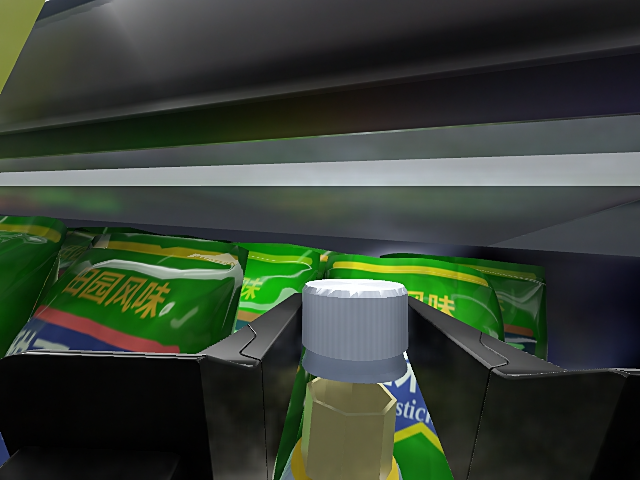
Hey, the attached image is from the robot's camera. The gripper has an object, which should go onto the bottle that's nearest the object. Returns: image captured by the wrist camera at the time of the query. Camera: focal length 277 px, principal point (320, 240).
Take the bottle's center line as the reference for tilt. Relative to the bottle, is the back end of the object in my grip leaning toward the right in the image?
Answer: No

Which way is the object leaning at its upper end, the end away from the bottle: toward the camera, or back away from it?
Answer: Toward the camera

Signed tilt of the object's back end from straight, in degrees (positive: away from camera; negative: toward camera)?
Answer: -2°
